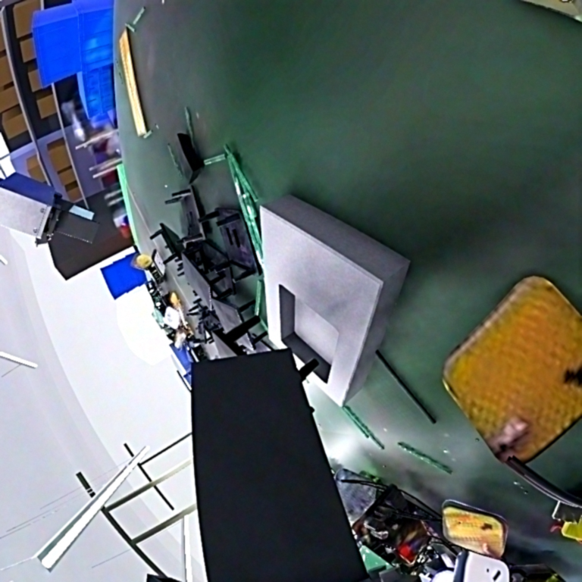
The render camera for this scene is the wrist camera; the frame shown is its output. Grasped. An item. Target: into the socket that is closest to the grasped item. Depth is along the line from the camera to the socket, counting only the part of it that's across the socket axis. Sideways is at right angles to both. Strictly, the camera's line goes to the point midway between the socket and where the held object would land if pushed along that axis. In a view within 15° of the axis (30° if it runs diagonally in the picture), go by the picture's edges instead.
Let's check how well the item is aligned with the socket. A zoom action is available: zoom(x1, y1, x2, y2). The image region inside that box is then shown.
zoom(220, 160, 470, 410)
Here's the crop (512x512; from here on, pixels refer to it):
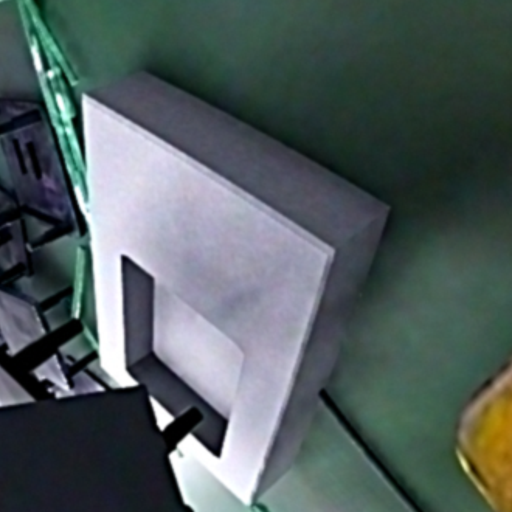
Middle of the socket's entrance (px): (173, 363)
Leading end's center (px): (138, 423)
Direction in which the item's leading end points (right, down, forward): [0.70, -0.49, 0.51]
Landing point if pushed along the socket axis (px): (221, 362)

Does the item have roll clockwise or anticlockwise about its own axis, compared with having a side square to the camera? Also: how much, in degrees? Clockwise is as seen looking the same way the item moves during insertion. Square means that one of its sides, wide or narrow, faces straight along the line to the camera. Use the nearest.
Anticlockwise, 26°

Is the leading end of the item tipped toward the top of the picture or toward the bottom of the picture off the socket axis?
Up

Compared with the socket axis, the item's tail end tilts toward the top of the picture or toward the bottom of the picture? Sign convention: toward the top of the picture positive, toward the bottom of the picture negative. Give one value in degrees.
-4

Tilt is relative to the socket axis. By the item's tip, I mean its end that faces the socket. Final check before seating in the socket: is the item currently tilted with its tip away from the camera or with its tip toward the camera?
It is tilted with its tip 2° away from the camera.

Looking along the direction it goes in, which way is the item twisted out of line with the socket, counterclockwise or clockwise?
It's twisted 3° counterclockwise out of line.

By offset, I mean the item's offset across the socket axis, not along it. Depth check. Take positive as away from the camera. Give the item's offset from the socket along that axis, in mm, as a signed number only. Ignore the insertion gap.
-19

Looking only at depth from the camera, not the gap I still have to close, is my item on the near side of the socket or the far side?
It's on the near side.
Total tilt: 4°
